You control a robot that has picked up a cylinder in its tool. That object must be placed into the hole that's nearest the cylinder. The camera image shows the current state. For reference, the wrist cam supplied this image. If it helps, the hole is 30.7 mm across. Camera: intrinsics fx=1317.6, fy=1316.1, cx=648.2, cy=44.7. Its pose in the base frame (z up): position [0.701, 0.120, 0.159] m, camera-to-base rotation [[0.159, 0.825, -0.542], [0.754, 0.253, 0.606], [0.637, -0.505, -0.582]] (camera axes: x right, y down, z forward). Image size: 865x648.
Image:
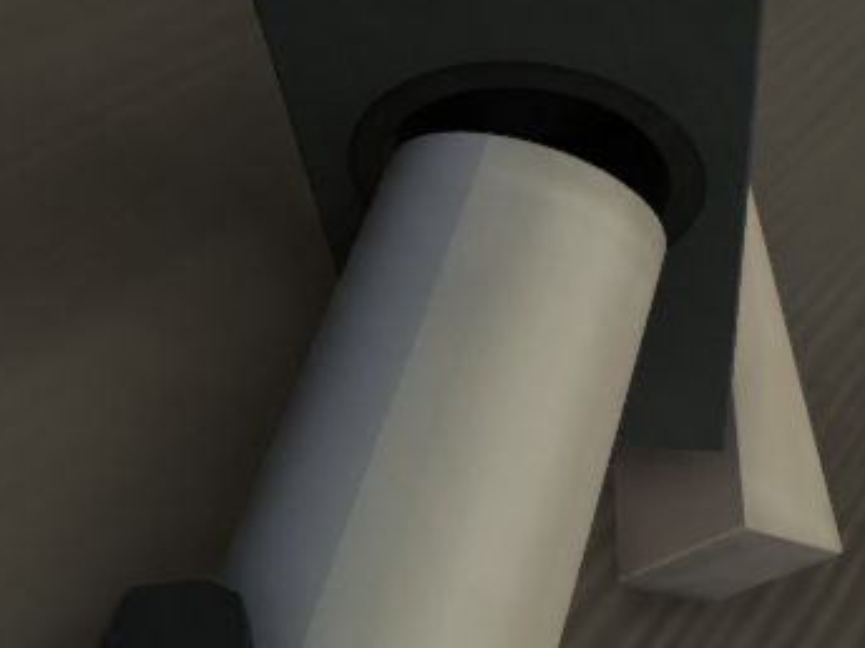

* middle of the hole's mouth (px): (527, 182)
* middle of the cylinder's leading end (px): (528, 204)
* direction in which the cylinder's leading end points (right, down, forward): [0.25, -0.81, 0.53]
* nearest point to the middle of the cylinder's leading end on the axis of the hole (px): (522, 217)
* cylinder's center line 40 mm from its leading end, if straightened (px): (473, 597)
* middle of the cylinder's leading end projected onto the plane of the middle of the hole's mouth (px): (533, 168)
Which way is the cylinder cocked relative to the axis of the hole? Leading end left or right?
right
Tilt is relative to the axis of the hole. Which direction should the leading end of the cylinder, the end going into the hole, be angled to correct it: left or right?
left
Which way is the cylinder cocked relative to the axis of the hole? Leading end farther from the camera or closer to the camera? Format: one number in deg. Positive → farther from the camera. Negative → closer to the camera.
-12
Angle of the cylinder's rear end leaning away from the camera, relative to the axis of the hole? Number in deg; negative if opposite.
12
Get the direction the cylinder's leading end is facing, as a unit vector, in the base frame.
[-0.91, 0.31, 0.26]
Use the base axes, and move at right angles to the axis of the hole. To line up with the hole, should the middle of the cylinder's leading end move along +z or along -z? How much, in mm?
-z, 2.4 mm
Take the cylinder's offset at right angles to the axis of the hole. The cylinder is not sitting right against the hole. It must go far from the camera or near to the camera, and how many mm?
Far from the camera, by 2.5 mm.
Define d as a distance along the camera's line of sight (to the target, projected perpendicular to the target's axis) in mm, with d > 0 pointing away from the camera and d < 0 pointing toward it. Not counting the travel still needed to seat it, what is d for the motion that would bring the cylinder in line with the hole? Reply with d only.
2.5
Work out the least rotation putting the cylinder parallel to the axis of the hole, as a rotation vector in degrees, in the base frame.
[-4, -15, 3]
